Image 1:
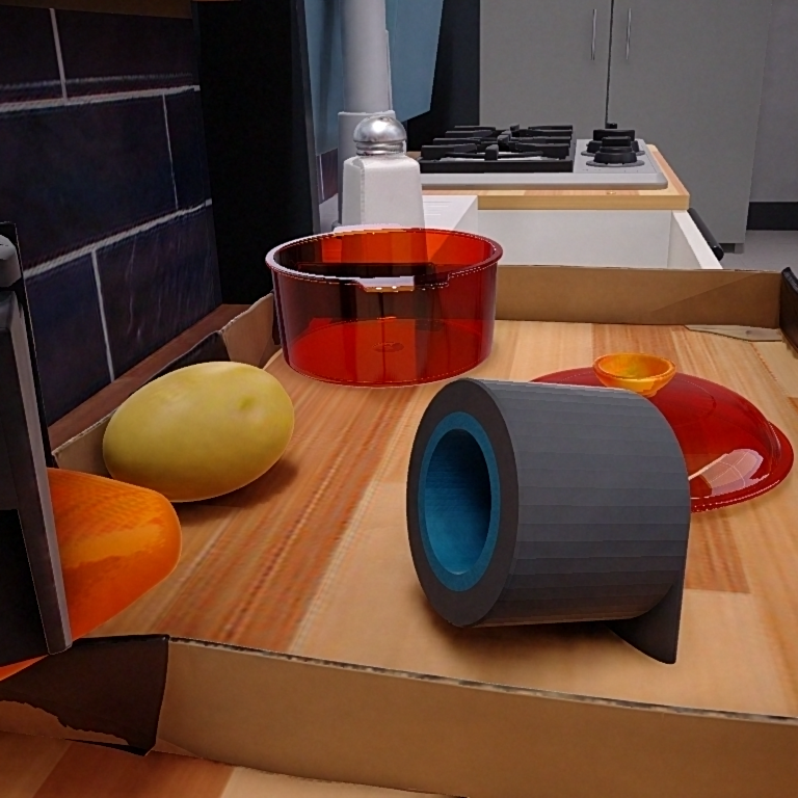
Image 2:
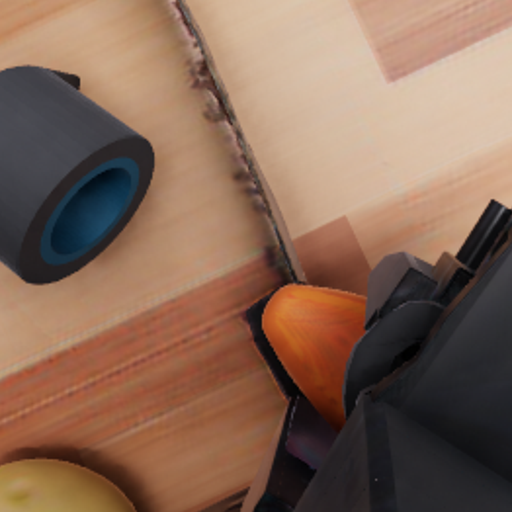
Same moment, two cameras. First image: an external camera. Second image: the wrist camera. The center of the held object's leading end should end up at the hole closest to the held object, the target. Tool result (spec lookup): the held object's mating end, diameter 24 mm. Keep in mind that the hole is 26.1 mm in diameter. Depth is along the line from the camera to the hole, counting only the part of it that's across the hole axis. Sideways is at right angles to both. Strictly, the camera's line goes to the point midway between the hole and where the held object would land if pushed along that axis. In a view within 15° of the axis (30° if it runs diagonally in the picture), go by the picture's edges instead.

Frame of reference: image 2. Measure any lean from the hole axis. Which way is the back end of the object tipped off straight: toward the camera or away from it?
The back end is tipped away from the camera.

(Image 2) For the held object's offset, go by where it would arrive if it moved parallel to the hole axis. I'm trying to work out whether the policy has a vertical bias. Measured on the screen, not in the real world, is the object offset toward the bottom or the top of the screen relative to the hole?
Top

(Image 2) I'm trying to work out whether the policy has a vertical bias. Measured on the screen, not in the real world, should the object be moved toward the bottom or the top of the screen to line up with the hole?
Bottom

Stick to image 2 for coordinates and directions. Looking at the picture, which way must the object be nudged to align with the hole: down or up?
Down
